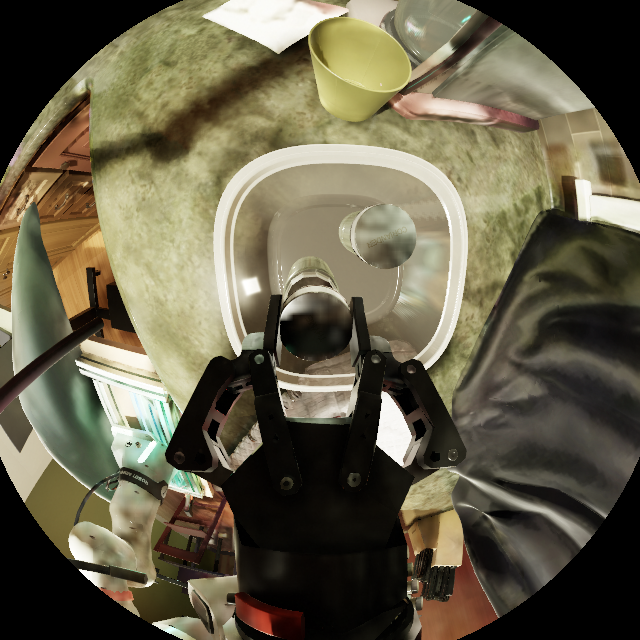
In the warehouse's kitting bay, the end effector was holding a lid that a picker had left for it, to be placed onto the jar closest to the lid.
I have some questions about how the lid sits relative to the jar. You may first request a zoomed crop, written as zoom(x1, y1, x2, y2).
zoom(250, 250, 370, 370)
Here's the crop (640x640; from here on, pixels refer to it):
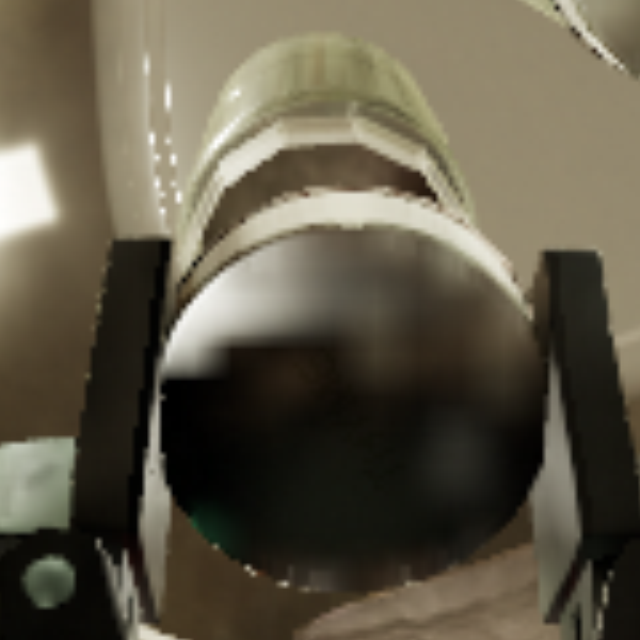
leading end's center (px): (349, 372)
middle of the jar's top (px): (329, 275)
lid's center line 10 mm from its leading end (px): (351, 405)
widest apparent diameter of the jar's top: 294 px
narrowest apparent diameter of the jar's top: 277 px
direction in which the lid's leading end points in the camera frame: [-0.04, -0.35, 0.93]
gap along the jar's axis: 16.7 mm
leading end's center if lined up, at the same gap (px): (333, 320)
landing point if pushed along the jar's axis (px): (344, 323)

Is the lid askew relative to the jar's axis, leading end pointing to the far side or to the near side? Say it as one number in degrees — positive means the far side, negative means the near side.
2

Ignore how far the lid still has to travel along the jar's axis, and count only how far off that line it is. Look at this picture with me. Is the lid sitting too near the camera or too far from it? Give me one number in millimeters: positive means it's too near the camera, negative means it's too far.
-6.6 mm

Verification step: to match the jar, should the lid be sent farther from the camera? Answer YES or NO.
NO
